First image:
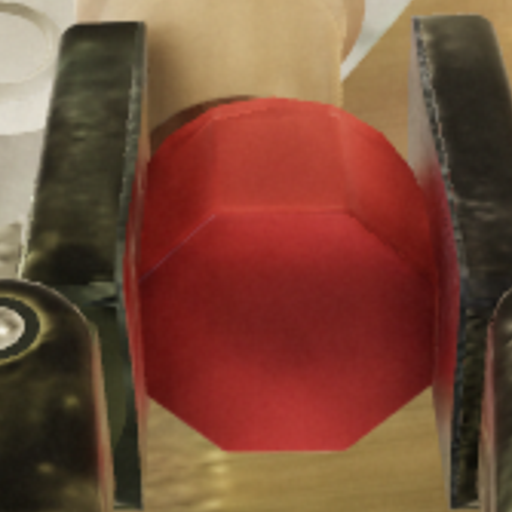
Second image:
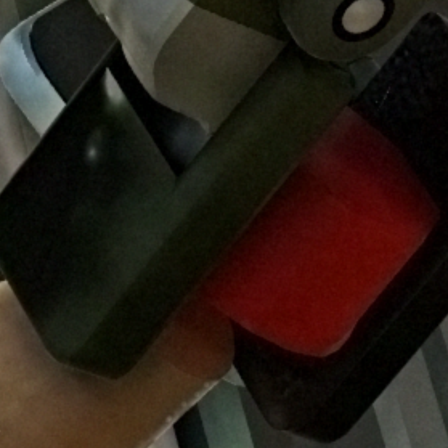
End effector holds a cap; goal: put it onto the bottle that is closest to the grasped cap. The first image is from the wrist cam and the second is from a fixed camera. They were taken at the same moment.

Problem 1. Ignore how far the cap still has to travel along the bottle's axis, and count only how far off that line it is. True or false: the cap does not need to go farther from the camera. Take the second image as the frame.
True
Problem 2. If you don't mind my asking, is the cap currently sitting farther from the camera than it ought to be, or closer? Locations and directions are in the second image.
farther
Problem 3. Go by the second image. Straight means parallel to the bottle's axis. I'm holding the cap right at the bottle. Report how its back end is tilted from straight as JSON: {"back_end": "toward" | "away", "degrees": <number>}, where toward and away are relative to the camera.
{"back_end": "away", "degrees": 7}
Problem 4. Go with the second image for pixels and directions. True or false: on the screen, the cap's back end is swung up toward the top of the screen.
True
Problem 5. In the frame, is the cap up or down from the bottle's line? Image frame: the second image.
It's down from the line in the frame.
